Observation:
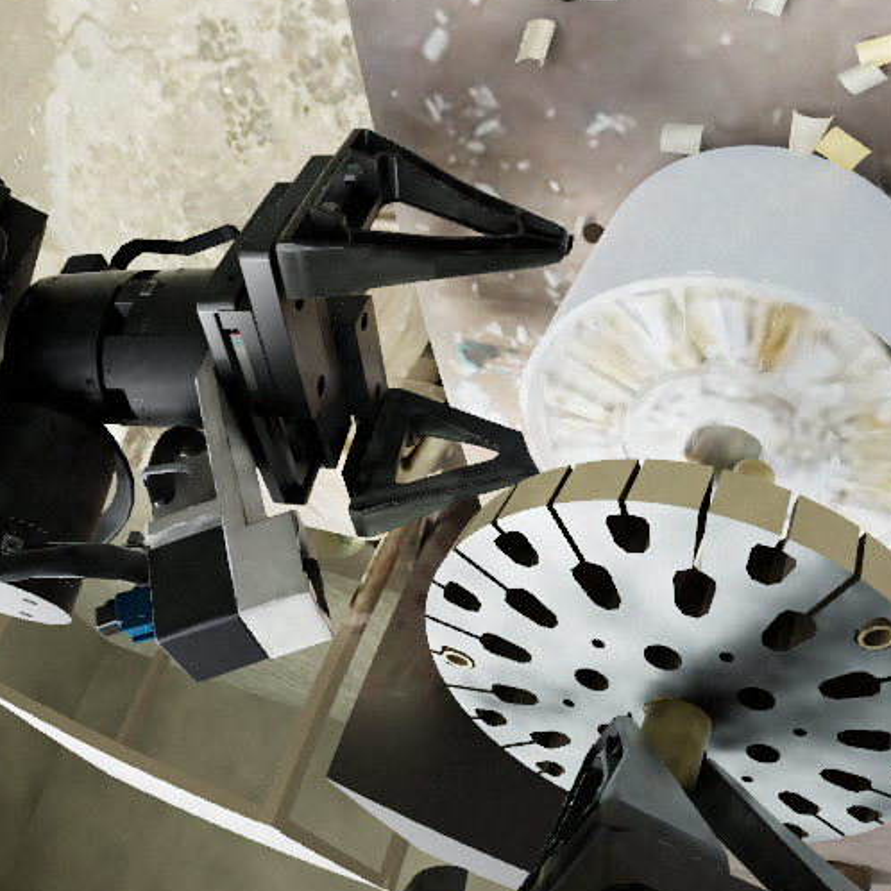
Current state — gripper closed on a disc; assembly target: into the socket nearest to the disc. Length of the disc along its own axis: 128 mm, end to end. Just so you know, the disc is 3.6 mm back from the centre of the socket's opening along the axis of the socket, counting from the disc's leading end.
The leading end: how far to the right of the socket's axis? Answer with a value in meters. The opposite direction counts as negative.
0.0099

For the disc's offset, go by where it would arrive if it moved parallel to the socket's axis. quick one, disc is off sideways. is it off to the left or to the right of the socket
to the right

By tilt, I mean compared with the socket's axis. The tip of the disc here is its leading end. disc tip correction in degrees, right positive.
-3

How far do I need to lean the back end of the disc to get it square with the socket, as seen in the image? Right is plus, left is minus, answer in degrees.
3°

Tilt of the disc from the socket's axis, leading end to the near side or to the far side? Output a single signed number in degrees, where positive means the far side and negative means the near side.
10

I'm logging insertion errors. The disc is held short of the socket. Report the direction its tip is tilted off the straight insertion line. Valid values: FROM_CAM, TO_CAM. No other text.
FROM_CAM

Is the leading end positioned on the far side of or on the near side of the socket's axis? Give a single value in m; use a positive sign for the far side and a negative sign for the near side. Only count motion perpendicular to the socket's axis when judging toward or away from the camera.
0.0019
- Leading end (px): [754, 475]
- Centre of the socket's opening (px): [725, 455]
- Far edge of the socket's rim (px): [720, 481]
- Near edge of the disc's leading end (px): [758, 459]
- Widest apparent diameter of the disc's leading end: 43 px
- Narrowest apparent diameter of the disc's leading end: 33 px
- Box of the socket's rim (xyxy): [685, 425, 766, 483]
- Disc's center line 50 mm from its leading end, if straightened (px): [724, 613]
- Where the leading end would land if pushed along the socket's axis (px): [756, 466]
